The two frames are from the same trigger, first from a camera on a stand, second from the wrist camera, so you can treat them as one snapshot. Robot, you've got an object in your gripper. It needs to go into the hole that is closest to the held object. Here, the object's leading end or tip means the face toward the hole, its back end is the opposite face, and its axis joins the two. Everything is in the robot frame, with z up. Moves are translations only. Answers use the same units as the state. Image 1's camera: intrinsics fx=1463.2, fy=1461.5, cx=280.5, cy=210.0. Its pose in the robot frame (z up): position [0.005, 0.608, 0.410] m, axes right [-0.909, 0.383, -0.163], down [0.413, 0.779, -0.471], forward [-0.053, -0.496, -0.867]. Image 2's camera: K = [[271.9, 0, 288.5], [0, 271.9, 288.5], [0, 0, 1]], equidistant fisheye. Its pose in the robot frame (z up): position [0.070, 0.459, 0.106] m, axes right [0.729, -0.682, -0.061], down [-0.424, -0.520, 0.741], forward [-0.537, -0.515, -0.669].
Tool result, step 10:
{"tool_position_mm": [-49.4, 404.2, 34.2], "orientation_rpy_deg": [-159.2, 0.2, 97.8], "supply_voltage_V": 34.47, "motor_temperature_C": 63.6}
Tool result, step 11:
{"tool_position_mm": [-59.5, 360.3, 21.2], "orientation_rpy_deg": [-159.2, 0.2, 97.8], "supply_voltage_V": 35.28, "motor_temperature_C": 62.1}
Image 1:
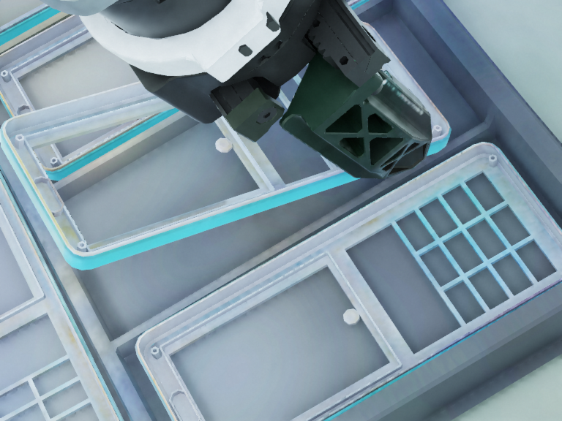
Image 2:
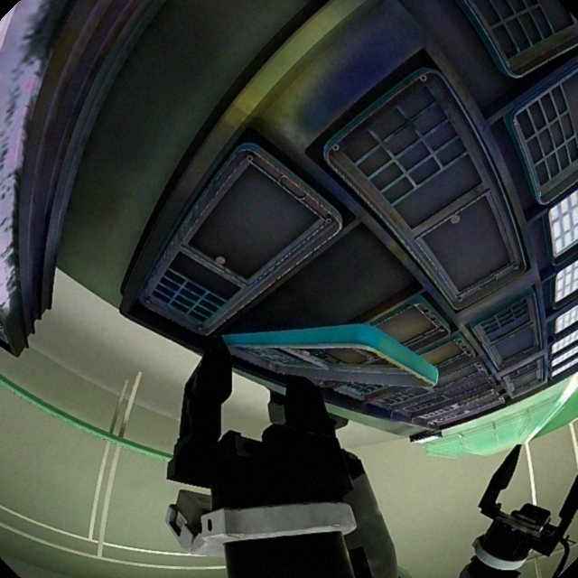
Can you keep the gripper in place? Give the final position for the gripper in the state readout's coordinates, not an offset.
[-59.5, 360.3, 21.2]

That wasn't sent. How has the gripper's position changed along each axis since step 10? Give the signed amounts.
[-10.1, -43.9, -13.0]
